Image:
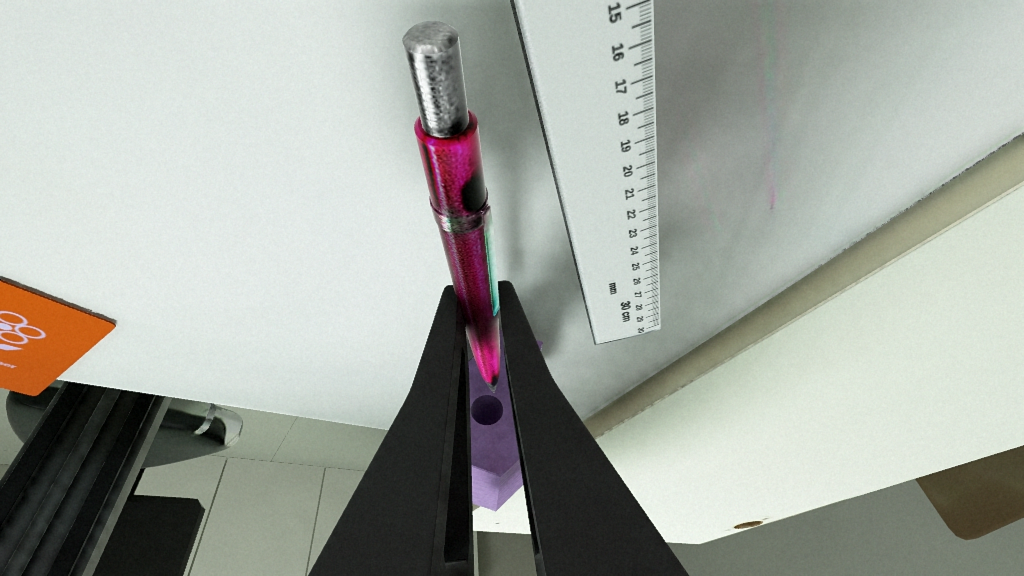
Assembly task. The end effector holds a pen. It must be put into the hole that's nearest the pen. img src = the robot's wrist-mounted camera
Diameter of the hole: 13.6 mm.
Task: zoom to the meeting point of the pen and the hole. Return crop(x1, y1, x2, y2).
crop(430, 320, 550, 440)
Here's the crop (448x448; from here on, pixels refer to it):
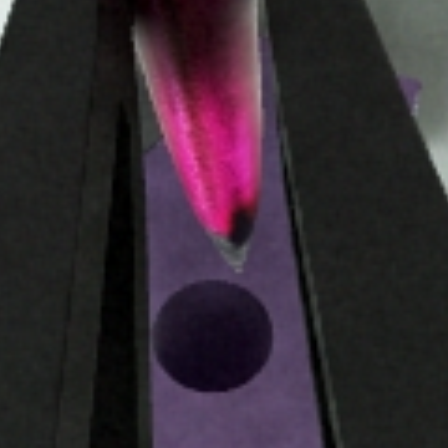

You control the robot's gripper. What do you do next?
Tilt the pen's tail end 4 degrees right and 12 degrees away from the camera, pivoting on its leading end. Shift the pen 2.4 mm left and 4.7 mm toward the camera. Then guide it straight in.

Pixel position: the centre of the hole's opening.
(212, 335)

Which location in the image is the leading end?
(238, 267)

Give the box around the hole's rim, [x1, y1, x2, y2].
[152, 280, 273, 392]

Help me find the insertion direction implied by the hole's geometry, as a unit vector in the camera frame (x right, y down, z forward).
[-0.06, 0.66, 0.74]

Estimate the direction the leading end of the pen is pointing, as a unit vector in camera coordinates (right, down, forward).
[0.02, 0.50, 0.86]

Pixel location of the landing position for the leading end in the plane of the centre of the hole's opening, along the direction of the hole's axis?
(236, 297)
